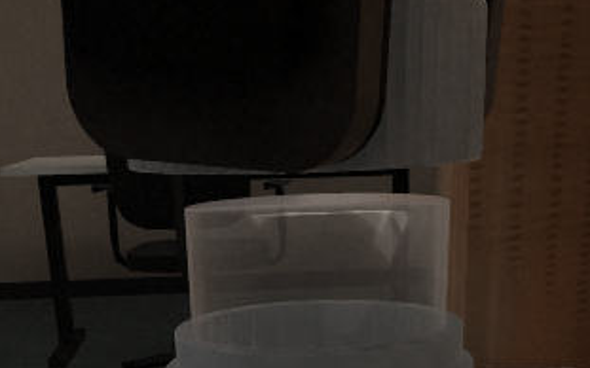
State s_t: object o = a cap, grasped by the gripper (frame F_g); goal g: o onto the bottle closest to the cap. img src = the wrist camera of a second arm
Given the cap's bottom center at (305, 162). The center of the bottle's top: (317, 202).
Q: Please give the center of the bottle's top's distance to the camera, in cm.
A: 11.3 cm

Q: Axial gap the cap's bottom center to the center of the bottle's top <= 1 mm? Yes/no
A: no

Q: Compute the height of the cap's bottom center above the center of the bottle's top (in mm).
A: 4.2 mm

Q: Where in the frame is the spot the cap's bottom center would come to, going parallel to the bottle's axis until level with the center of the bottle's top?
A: (307, 212)

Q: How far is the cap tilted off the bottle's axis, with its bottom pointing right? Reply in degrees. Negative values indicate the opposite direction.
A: 0

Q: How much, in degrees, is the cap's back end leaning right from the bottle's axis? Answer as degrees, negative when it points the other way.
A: 0

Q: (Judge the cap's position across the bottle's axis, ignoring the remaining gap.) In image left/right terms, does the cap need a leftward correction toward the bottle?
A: No

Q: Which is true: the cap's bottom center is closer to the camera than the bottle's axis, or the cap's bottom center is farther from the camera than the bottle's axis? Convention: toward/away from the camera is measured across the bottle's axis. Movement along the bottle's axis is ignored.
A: closer

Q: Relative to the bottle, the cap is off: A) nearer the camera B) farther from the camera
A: A
